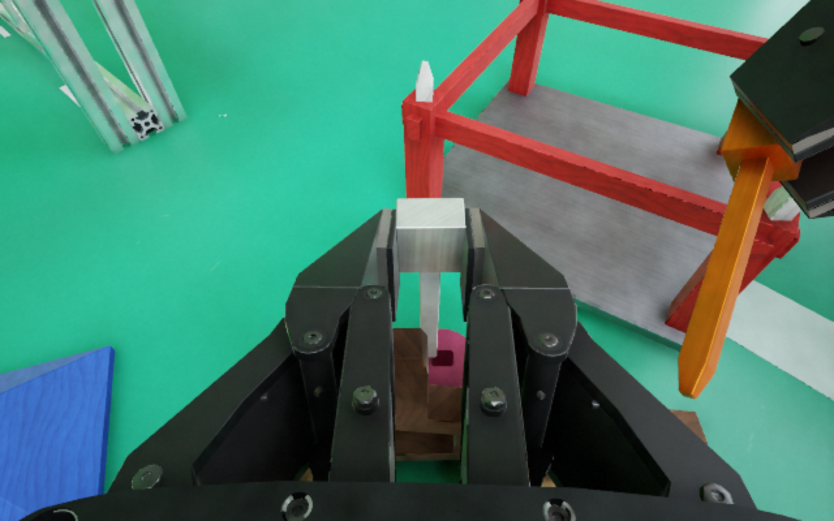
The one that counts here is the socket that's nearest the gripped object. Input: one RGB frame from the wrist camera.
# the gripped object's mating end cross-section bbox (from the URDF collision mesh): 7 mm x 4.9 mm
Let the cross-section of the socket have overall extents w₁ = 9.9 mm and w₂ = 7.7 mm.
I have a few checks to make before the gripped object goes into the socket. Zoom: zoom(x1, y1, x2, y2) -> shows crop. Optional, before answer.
zoom(360, 270, 500, 410)
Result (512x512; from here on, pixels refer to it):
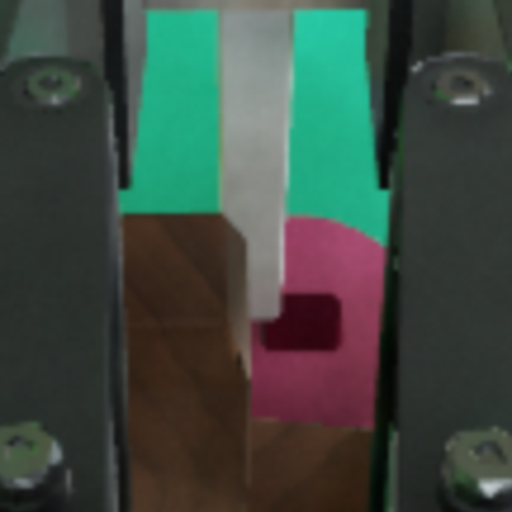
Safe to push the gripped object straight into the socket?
Not yet. Move the gripped object 6.1 mm right. Then guide it straight in.
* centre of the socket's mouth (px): [301, 322]
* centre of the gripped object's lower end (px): [250, 310]
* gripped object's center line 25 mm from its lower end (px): [252, 198]
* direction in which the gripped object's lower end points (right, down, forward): [0.01, 0.64, 0.77]
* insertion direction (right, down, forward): [0.01, 0.61, 0.79]
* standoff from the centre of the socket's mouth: 2.3 mm
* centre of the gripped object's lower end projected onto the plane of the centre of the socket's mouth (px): [250, 319]
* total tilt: 2 degrees
